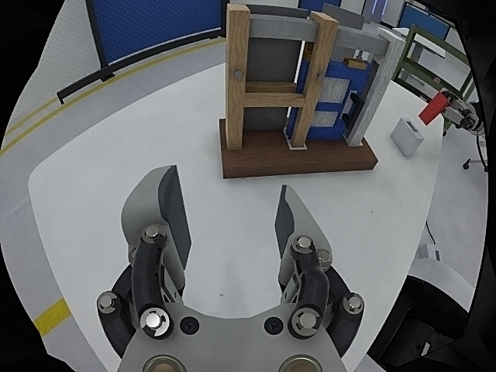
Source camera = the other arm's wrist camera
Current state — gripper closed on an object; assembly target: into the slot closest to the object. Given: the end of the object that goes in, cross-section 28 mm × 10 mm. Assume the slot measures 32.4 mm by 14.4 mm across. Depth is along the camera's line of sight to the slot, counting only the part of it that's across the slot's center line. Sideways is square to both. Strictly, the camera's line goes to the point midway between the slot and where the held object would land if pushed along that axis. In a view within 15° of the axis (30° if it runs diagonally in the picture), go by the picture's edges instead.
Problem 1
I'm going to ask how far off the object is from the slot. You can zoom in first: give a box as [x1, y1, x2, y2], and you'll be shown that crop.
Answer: [390, 70, 490, 170]
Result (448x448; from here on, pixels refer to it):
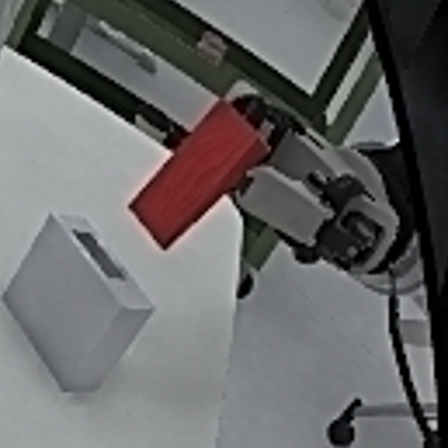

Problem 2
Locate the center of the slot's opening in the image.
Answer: (98, 254)

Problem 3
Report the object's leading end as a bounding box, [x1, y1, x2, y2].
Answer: [126, 205, 165, 252]

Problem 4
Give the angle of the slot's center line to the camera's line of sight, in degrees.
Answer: 66°

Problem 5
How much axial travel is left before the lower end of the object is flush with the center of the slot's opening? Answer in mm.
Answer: 29 mm

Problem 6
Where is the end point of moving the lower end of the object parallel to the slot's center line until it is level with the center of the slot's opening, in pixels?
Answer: (114, 277)

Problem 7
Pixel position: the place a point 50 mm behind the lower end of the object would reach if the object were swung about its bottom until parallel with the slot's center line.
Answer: (199, 138)

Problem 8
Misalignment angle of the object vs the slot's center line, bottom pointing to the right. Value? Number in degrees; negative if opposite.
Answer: -12

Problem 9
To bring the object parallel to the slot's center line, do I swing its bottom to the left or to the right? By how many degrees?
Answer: right, 12°

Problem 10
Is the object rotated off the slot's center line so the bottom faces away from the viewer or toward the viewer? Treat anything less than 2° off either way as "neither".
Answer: toward

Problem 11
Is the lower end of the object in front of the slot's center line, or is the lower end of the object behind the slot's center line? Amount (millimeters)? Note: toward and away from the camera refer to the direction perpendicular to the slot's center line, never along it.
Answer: Hard to tell from this view: somewhere between 20 mm in front and 2 mm in front. I'd look again from closer, or from another side.
